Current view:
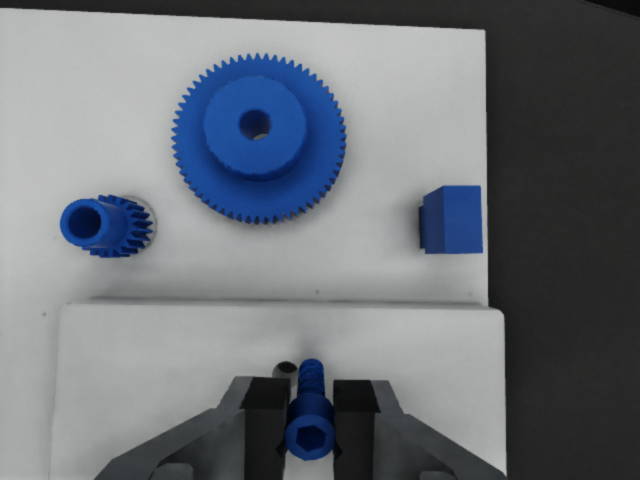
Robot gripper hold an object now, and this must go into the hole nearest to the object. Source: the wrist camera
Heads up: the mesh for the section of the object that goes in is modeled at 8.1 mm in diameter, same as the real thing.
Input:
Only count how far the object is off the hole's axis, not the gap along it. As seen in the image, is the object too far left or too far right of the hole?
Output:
Too far right
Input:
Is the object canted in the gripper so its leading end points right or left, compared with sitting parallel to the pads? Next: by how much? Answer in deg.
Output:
left, 2 degrees
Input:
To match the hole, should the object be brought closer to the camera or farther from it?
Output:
Farther
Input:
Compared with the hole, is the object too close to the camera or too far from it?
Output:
Too close
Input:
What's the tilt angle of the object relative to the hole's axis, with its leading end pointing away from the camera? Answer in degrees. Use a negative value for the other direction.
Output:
-13
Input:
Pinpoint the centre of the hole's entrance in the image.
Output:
(285, 375)
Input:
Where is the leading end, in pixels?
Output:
(311, 368)
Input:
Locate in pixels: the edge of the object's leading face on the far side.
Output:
(310, 380)
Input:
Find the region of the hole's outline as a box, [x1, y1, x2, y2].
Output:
[272, 361, 299, 389]
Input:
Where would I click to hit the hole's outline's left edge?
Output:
(272, 374)
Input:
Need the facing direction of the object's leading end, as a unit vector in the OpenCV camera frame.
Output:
[-0.02, -0.17, 0.99]
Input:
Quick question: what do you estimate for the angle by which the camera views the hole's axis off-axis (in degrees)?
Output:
21 degrees
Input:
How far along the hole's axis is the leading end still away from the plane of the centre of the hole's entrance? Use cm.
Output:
0.2 cm
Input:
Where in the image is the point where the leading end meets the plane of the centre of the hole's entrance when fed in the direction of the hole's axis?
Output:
(311, 366)
